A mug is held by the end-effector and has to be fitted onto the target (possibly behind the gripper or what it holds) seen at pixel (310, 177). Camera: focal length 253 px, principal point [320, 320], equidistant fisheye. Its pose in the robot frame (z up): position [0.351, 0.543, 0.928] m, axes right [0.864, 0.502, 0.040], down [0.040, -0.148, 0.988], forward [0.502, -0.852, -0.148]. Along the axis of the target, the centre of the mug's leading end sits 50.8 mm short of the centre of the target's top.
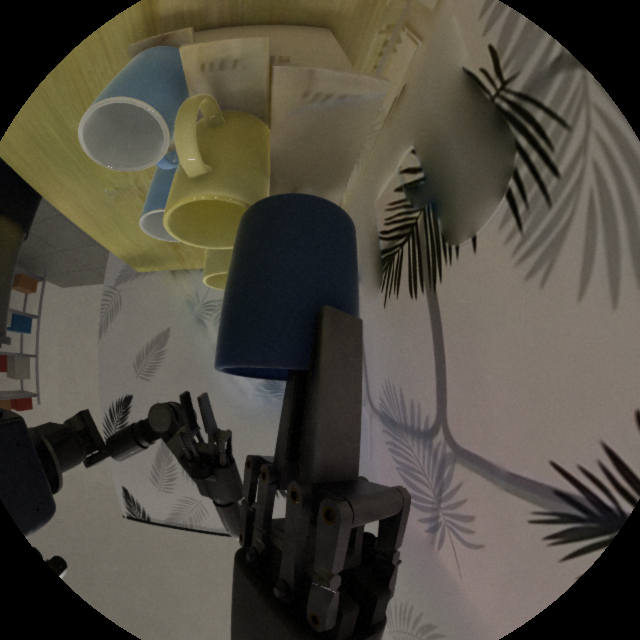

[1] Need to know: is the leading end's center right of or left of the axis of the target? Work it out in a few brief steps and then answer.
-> Leading end at [297, 232], target at [310, 177]
Gap along the axis ≈ 50.8 mm
Pushed straight on, it lands at [297, 177]
Its miss has a component of 13.4 px left
Scale that way ≈ 1.29 px/mm
Offset = 13.4 / 1.29 = 10.4 mm
So: Left
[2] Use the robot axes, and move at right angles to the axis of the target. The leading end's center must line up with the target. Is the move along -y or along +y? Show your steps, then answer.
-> Move right ≈ 10.4 mm, along [0.89, 0.46, 0.00]
Move farther from the camera ≈ 0.9 mm, along [0.46, -0.89, 0.00]
y: 10.4 × 0.46 + 0.9 × -0.89 = 4.0 mm
So: +y
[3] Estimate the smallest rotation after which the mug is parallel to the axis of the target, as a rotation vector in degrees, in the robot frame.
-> [6, 8, 0]
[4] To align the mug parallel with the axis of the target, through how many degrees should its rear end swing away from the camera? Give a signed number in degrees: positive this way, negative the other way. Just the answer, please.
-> 9
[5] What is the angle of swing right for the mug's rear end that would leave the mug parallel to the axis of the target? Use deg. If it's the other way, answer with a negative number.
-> 4
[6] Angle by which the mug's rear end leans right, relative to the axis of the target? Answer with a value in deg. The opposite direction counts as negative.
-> -4
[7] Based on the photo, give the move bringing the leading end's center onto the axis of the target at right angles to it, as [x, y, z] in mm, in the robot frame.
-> [9.6, 4.0, 0.0]
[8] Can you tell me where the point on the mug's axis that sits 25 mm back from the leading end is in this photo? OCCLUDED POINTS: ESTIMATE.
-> [294, 262]
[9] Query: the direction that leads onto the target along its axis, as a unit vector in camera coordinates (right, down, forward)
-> [-0.04, -0.99, 0.15]
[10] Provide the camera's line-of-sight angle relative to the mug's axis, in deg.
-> 52
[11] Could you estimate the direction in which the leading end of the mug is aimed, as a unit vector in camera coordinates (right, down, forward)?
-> [0.03, -0.95, 0.31]
